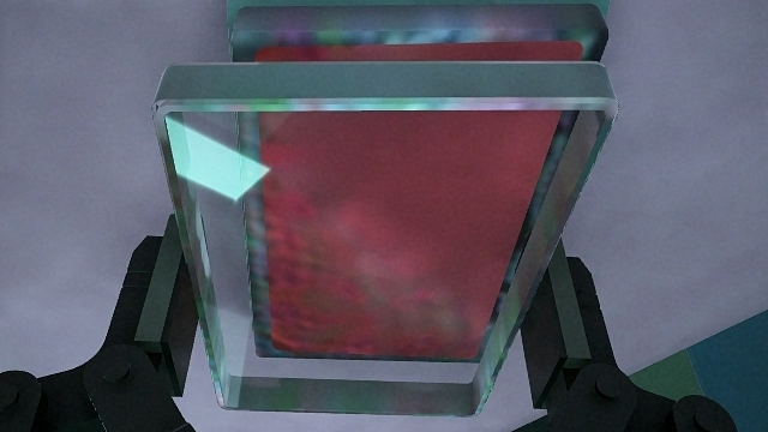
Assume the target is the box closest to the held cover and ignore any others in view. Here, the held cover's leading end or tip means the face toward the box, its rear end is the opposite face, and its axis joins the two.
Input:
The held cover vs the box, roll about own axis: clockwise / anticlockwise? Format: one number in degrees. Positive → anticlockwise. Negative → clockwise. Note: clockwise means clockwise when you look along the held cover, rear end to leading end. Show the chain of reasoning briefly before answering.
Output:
Across its leading end, its midline runs from [196, 258] to [524, 272]
Matched to the box, that would run from [196, 257] to [524, 272]
So it's rolled about 0°
So: 0
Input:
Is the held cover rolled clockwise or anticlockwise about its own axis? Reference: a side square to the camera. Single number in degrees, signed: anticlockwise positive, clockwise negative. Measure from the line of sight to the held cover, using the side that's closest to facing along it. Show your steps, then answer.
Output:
Across its leading end, its midline runs from [196, 258] to [524, 272]
Square to the camera, that would run from [198, 262] to [526, 267]
So it's rolled about 3° clockwise
So: -3
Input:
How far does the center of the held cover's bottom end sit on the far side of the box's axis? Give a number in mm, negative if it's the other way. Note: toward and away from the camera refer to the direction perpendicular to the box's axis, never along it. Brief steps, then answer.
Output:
Leading end at [363, 265], box at [391, 235]
Gap along the axis ≈ 10.7 mm
Pushed straight on, it lands at [363, 232]
Its miss has a component of 3.4 px nearer to the camera
Scale that way ≈ 2.6 px/mm
Offset = 3.4 / 2.6 = 1.3 mm
So: -1.3
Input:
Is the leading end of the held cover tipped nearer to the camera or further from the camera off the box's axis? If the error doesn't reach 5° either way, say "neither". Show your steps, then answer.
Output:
If it were straight, the held cover would be seen about 51° from end-on
It's seen about 54° from end-on
Its rear end leans 54 - 51 = 3° further from the camera, so its leading end points nearer to the camera
So: neither
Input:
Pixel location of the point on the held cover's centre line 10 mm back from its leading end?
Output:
[362, 299]
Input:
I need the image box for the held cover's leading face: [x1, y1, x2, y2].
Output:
[146, 34, 611, 386]
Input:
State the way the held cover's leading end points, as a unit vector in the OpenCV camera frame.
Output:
[-0.01, -0.77, 0.64]
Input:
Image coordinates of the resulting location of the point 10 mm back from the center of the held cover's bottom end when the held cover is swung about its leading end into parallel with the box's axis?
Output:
[363, 298]
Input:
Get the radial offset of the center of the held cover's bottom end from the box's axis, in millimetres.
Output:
7.3 mm
